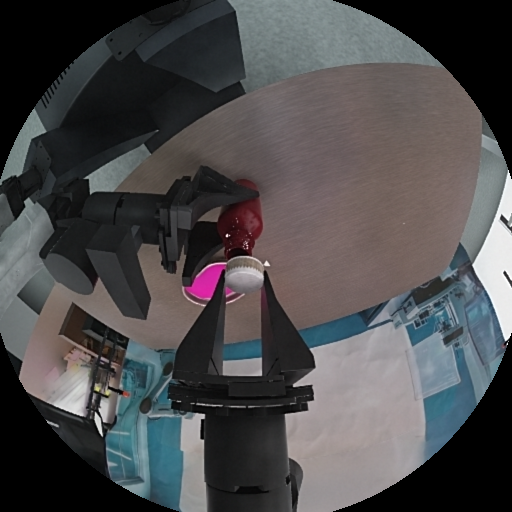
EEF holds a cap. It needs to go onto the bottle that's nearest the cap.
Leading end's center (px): (244, 268)
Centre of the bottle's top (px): (237, 256)
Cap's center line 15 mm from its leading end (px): (243, 284)
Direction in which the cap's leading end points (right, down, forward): [-0.01, -0.74, 0.68]
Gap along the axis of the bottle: 28 mm
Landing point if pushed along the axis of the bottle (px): (245, 245)
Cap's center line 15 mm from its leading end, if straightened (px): (244, 283)
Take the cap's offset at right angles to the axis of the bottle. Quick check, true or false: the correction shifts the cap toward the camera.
False
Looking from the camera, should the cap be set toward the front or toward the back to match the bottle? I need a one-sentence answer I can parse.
It should be set toward the back.
